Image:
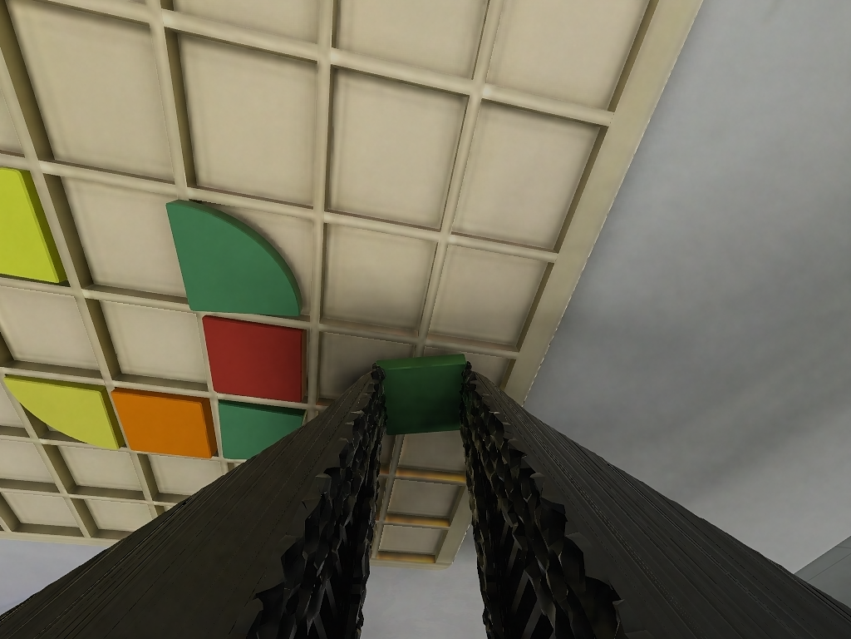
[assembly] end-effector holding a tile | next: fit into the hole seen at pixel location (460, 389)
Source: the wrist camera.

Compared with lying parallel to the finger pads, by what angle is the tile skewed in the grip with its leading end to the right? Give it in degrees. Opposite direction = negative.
0
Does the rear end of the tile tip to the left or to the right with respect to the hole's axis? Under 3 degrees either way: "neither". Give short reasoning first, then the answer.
Leading end at (423,391)
10 mm back along its center line: (424,415)
If it were straight, that would be at (424,415)
The difference has a component of 0.2 px to the right
At about 3.57 px/mm, that's 0.2 / 3.57 = 0.1 mm
Its rear end leans asin(0.1 / 10) = 1° that way, so its leading end points to the left
Answer: neither
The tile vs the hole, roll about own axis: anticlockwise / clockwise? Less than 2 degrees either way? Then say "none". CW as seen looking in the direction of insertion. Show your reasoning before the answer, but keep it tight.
Across its leading end, its midline runs from (381,394) to (465,387)
Matched to the hole, that would run from (381,385) to (464,396)
So it's rolled about 15° anticlockwise
Answer: Anticlockwise
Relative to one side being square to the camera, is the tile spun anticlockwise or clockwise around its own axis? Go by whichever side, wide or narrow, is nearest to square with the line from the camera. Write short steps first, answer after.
Across its leading end, its midline runs from (381,394) to (465,387)
Square to the camera, that would run from (381,392) to (465,390)
So it's rolled about 4° anticlockwise
Answer: Anticlockwise
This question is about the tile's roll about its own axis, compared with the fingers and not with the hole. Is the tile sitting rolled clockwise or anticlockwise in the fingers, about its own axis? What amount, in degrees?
Anticlockwise, 6 degrees
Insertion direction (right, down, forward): [-0.02, -0.47, 0.88]
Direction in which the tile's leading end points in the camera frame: [-0.02, -0.47, 0.88]
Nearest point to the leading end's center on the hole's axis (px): (460,390)
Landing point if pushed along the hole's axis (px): (423,390)
